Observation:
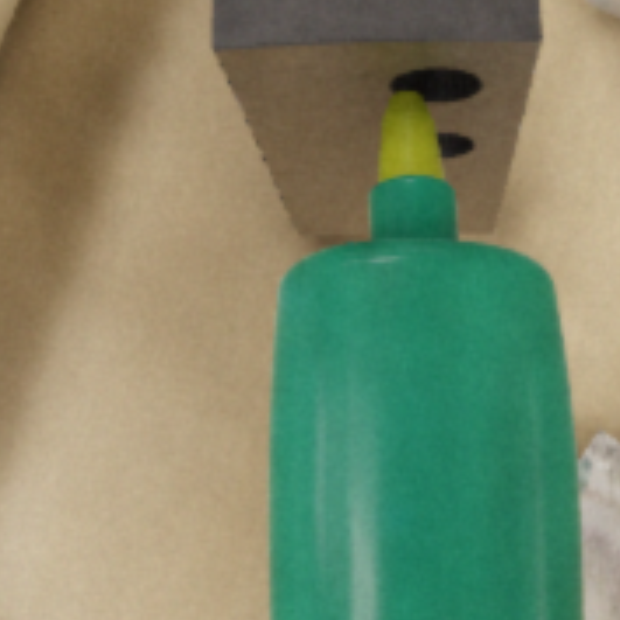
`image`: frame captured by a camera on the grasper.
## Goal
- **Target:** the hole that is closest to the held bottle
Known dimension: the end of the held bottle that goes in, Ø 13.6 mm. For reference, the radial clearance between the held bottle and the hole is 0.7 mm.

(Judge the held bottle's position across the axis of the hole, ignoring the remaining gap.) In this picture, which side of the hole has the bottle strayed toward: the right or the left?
It has strayed toward the left.
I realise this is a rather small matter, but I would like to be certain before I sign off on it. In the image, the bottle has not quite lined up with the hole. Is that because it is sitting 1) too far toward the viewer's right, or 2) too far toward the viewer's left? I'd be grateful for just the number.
2
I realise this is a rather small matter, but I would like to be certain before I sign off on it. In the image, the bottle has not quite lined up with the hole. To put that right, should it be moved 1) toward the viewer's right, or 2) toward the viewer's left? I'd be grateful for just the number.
1
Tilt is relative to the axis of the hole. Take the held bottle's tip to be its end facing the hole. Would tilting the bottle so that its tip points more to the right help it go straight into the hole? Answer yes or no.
yes
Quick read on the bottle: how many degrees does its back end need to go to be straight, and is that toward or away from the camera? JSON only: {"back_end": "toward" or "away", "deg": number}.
{"back_end": "away", "deg": 5}
